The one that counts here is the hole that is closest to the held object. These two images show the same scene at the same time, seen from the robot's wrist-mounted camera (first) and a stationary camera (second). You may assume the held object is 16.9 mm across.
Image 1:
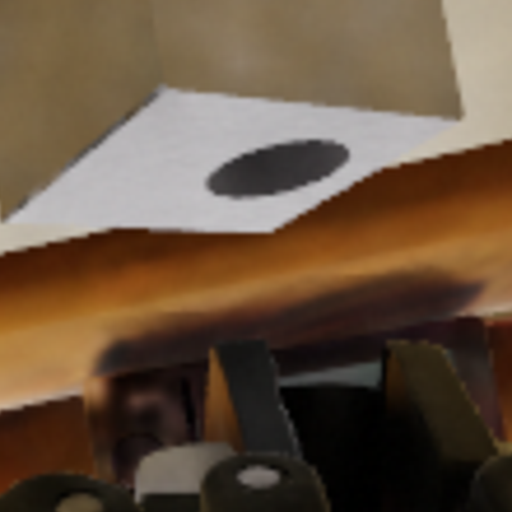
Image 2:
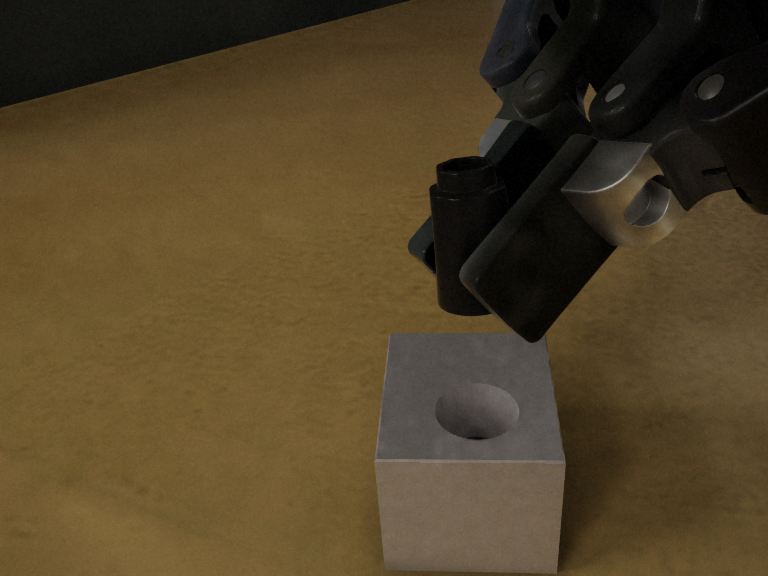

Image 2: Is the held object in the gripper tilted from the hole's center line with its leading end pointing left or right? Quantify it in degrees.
5° right

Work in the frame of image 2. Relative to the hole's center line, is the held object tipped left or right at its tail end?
Left

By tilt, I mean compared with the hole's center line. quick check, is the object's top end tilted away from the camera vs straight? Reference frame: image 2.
yes

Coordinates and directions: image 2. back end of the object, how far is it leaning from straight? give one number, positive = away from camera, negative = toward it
+9°
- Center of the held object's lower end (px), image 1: (320, 396)
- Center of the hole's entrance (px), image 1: (277, 170)
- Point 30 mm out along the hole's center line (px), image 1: (316, 388)
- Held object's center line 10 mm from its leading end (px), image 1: (320, 471)
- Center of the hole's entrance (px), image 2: (476, 410)
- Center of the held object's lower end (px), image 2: (478, 298)
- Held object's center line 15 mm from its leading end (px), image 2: (471, 231)
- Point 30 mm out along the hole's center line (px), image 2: (476, 302)
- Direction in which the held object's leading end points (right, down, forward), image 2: [0.13, 0.91, 0.40]
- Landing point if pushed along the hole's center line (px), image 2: (478, 411)
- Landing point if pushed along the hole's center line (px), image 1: (280, 169)

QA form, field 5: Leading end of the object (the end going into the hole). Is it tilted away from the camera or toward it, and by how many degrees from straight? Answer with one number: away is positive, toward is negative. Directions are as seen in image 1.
2°
